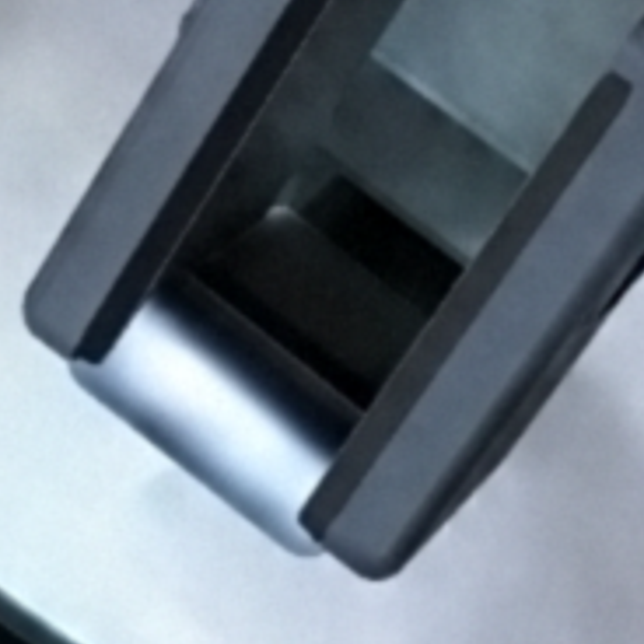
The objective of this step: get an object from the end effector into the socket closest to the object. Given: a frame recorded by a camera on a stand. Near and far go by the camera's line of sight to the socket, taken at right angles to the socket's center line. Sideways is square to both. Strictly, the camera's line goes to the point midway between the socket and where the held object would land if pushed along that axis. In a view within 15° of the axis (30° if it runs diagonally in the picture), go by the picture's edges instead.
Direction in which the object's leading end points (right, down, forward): [0.30, -0.27, 0.91]
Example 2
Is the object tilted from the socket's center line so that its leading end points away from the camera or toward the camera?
Away
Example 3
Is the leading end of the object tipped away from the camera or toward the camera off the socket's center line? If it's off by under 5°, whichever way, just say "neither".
Away
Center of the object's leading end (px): (324, 307)
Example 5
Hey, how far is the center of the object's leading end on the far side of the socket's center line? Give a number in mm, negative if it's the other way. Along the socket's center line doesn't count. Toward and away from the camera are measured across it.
-4.7
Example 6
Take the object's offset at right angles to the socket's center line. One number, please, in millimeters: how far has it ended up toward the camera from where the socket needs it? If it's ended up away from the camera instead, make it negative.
+4.7 mm
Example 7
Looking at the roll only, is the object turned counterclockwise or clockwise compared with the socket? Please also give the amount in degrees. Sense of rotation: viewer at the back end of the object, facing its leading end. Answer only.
1.8° clockwise
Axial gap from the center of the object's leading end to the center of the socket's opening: 10.9 mm
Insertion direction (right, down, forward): [0.49, -0.52, 0.70]
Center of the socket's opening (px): (373, 269)
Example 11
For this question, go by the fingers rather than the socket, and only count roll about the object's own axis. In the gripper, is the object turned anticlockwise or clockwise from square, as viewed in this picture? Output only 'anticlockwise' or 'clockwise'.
clockwise
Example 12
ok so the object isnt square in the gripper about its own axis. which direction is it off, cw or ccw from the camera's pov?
cw
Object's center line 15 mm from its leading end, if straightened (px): (209, 434)
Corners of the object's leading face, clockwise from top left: (280, 194), (444, 321), (368, 420), (207, 294)
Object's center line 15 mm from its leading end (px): (258, 372)
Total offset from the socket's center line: 4.7 mm
